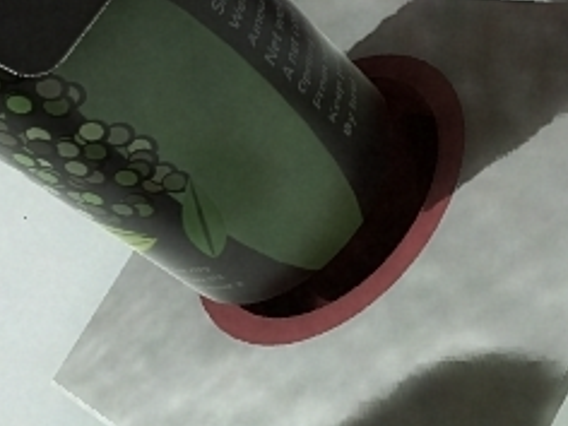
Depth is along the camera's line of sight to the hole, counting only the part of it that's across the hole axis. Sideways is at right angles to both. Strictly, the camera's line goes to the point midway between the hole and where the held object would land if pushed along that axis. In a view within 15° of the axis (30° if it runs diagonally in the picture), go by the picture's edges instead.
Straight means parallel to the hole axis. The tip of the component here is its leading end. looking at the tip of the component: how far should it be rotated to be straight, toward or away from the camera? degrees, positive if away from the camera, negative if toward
-2°
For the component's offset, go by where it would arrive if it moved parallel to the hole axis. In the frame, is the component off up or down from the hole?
down
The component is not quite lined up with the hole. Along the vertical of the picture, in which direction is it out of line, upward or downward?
Downward
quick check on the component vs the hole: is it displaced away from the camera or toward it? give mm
away from the camera, 5.7 mm
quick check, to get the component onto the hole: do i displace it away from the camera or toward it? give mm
toward the camera, 5.7 mm
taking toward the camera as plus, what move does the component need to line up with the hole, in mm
+5.7 mm
